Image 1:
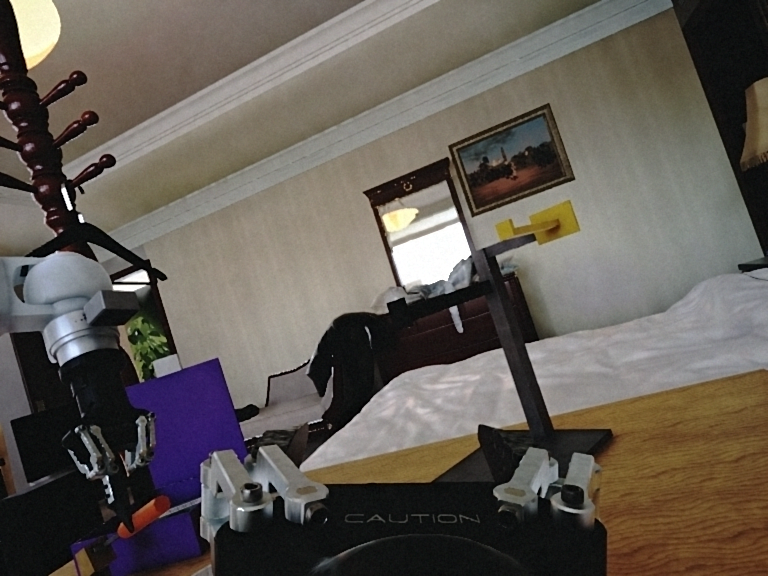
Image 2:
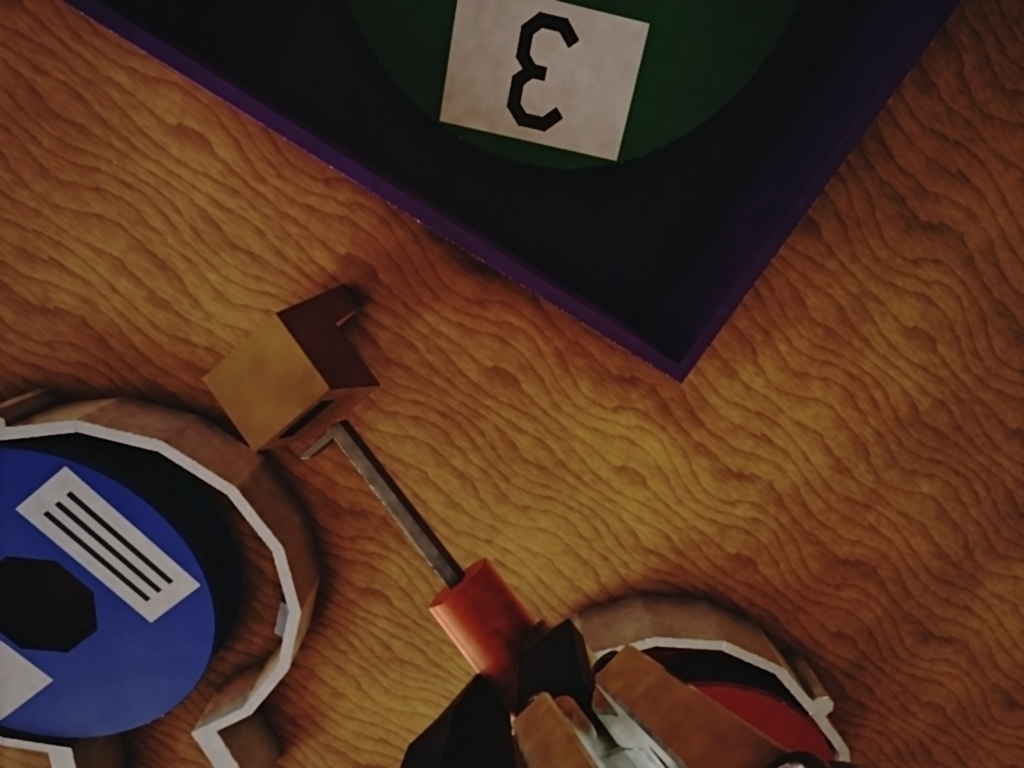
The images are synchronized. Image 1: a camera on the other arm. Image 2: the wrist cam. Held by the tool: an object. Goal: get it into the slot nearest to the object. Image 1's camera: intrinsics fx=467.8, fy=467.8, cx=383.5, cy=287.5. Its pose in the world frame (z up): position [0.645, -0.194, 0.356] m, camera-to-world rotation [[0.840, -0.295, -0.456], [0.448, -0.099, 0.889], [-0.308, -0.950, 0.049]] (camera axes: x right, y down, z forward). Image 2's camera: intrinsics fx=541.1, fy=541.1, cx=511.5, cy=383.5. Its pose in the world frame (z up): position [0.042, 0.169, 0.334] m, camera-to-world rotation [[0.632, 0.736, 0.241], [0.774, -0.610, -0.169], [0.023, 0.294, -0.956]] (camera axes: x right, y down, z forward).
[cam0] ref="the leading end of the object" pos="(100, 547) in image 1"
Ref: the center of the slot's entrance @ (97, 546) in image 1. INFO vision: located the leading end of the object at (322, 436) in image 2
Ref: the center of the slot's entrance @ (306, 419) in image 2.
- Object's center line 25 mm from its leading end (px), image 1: (110, 539)
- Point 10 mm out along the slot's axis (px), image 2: (329, 451)
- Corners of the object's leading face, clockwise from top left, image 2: (297, 454), (338, 420), (347, 418), (307, 451)
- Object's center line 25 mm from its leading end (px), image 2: (382, 514)
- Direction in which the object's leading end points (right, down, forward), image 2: [-0.62, -0.78, 0.05]
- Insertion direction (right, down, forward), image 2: [-0.60, -0.79, 0.09]
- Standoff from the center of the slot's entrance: 5.4 mm
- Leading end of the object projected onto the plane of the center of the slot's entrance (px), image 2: (310, 419)
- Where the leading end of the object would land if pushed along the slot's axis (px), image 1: (97, 549)
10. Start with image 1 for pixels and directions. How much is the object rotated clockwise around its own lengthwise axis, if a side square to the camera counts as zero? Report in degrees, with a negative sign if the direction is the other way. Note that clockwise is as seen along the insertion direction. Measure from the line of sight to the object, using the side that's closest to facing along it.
10
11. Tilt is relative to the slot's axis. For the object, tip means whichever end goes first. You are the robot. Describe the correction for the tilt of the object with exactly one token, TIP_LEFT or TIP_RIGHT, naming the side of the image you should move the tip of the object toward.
TIP_RIGHT
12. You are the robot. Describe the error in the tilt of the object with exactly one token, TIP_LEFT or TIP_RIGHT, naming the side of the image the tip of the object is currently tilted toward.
TIP_LEFT
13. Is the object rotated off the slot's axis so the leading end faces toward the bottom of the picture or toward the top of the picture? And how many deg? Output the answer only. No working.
1° up
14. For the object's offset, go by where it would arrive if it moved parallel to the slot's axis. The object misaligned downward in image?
Yes
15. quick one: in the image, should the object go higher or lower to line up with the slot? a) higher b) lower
a
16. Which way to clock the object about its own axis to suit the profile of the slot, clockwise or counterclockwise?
Counterclockwise
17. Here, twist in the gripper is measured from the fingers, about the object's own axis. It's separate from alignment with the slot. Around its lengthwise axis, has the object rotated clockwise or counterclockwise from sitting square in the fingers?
Counterclockwise
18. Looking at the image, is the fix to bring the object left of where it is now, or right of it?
The fix is to bring it left.
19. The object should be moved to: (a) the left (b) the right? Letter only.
a
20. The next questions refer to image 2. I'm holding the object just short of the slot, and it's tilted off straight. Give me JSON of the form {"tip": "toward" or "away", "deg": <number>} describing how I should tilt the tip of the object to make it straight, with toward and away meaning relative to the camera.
{"tip": "away", "deg": 2}
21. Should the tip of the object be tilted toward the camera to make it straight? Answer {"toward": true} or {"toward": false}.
{"toward": false}
